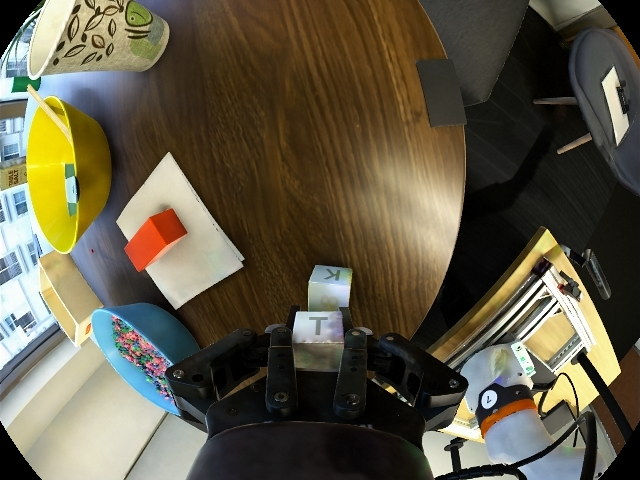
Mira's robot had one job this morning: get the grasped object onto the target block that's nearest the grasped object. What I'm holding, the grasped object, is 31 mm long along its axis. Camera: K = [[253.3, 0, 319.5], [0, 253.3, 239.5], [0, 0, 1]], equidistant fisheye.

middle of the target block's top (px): (328, 301)
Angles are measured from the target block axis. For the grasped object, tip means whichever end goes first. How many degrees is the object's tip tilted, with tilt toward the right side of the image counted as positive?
-7.6°
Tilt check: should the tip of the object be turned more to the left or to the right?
right
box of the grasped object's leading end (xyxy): [296, 310, 341, 344]
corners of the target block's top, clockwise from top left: (308, 281), (350, 286), (347, 319), (307, 315)
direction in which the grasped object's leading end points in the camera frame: [0.03, -0.33, 0.95]
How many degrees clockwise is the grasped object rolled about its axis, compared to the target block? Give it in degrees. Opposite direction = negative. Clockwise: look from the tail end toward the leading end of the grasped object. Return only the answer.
-2.6
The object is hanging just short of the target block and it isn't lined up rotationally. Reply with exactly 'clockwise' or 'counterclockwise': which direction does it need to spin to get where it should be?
clockwise
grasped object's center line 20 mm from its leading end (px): (318, 348)
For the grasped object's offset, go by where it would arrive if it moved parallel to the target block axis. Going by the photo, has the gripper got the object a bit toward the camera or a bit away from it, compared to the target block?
A bit away from the camera, 10 mm.
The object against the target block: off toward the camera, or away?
away
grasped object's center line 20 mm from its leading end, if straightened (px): (313, 349)
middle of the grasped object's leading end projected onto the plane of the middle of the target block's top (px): (323, 311)
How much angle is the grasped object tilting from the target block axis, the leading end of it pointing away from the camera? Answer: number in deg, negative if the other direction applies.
+3.2
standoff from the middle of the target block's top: 20 mm
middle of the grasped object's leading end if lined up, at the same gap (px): (323, 318)
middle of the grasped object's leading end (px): (319, 328)
